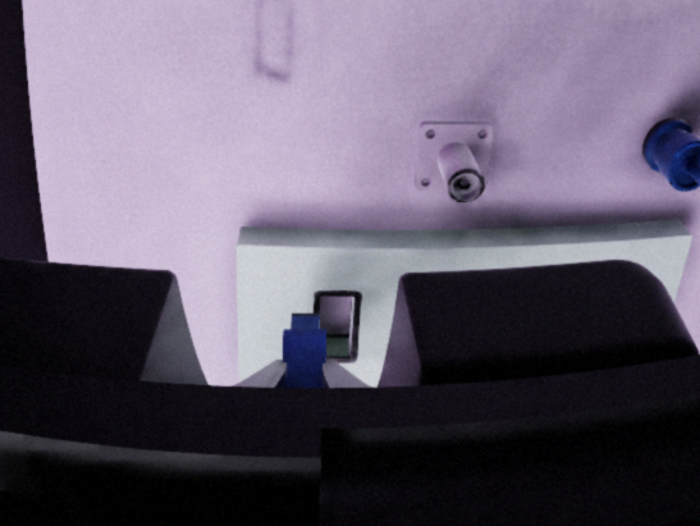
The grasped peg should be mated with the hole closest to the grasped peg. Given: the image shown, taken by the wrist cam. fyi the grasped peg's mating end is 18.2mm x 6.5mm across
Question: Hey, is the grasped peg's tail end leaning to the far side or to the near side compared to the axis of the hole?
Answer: Near side
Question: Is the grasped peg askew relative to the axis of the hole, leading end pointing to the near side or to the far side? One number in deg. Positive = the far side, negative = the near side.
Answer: 3
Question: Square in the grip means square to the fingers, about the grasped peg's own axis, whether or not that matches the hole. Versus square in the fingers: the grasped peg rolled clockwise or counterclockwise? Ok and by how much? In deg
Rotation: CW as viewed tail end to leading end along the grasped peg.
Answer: 1° counterclockwise
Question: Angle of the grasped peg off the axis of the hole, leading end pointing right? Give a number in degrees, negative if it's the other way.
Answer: 0
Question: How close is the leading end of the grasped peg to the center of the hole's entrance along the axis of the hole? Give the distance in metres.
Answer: 0.0097 m
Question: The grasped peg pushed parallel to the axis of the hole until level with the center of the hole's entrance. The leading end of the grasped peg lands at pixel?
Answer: (306, 320)
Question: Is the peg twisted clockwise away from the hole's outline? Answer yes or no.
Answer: No
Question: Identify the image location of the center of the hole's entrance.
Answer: (335, 328)
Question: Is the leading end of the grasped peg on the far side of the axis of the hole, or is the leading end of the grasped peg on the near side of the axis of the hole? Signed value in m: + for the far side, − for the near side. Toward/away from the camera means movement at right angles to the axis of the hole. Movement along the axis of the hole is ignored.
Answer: -0.0027
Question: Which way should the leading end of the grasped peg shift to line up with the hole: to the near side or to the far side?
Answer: Far side
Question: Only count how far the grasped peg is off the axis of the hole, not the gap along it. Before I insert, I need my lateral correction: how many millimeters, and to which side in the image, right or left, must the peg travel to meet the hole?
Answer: 7.2 mm, right
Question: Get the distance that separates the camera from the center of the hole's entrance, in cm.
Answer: 18.9 cm
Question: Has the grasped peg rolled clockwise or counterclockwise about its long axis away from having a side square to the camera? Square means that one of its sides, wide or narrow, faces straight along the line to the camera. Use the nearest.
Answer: Counterclockwise
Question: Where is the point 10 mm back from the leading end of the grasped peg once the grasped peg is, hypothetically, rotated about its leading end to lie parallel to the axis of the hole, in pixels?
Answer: (305, 371)
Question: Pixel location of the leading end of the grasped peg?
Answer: (306, 344)
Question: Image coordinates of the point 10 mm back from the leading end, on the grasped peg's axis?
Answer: (305, 369)
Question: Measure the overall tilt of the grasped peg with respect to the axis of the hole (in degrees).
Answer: 3
